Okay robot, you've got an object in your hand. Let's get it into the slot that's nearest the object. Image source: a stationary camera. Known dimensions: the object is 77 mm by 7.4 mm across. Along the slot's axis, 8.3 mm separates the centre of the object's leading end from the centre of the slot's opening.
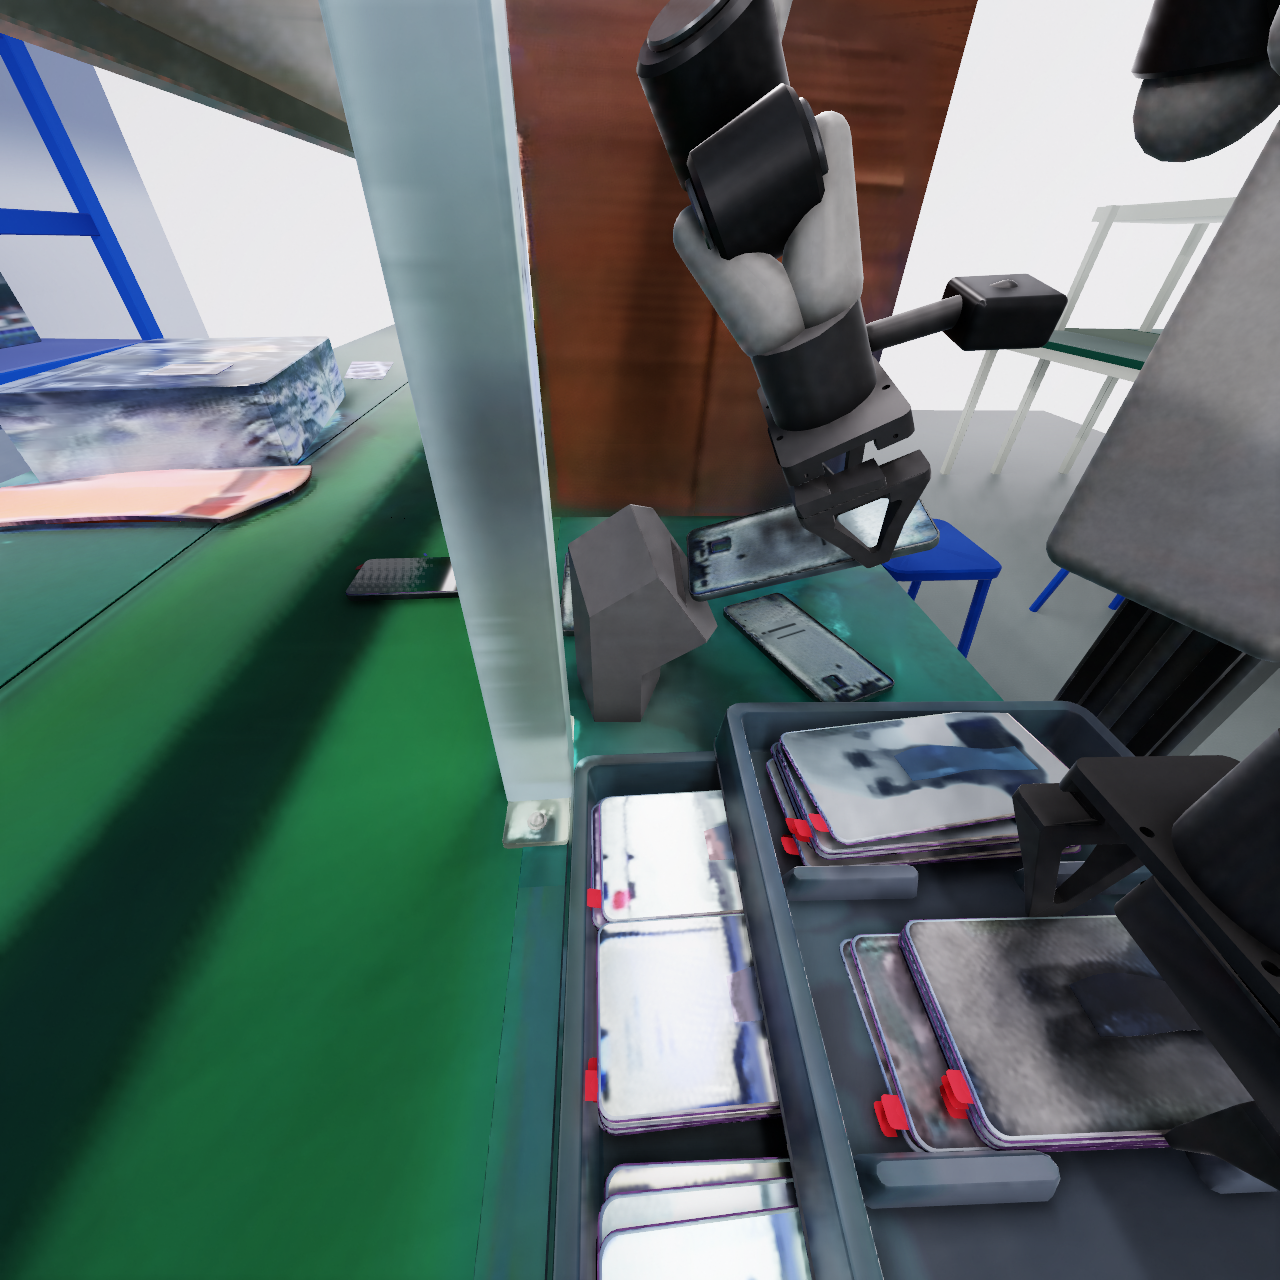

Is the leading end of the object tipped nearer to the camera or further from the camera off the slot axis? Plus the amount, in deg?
nearer, 1°
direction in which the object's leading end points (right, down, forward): [-0.94, 0.20, 0.28]
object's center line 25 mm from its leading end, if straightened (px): (717, 549)

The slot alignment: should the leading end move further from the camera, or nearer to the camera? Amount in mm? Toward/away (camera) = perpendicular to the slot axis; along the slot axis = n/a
Unclear from this view: probably between 10 mm nearer and 5 mm further. I'd look again from closer, or from another side.
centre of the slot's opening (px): (678, 570)
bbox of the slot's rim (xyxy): [670, 539, 686, 605]

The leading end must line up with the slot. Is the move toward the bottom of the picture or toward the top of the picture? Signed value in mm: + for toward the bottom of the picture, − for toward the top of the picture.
-1

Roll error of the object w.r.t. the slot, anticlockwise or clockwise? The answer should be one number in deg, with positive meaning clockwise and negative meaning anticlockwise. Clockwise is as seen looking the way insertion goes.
-9
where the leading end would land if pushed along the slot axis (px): (679, 571)
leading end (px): (688, 565)

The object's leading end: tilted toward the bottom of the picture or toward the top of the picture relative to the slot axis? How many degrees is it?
up, 16°
